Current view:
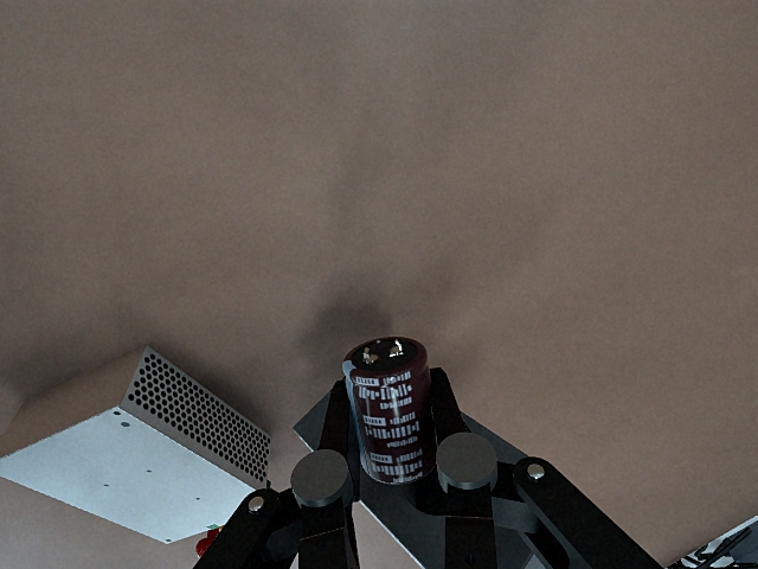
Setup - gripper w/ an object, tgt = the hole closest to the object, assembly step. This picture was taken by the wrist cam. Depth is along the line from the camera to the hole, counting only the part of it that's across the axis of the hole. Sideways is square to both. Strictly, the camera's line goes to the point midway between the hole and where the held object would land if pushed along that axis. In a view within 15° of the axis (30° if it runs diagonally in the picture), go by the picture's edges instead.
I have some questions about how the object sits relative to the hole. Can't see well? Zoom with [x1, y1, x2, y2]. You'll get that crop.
[270, 249, 590, 569]
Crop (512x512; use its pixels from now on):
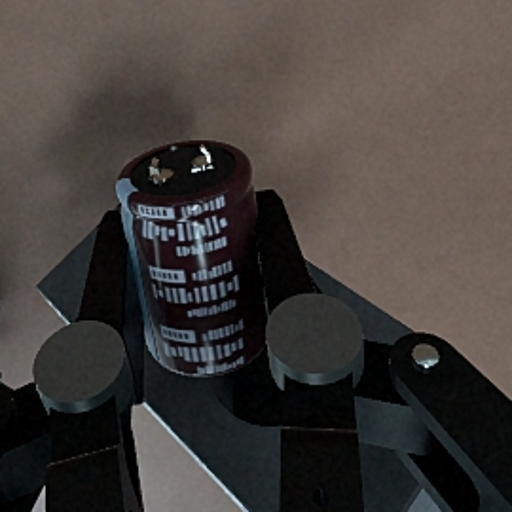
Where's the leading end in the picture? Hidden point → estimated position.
(209, 332)
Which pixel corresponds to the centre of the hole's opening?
(271, 354)
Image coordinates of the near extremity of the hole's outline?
(307, 415)
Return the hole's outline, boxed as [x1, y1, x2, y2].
[206, 292, 339, 426]
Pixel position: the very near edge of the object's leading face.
(236, 372)
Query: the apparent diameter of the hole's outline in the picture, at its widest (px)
137 px
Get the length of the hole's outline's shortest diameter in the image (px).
130 px
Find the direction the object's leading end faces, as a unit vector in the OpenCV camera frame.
[0.15, 0.94, 0.30]
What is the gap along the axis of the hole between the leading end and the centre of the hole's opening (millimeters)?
21 mm
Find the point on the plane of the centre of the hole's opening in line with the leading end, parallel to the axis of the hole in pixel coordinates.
(231, 368)
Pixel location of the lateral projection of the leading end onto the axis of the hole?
(252, 317)
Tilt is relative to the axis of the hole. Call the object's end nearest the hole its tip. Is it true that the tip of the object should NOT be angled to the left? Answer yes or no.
yes
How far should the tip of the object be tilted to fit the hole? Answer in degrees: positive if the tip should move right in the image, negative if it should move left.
+17°
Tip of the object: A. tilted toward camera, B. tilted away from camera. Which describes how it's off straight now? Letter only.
A
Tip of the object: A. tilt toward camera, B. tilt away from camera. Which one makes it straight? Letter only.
B
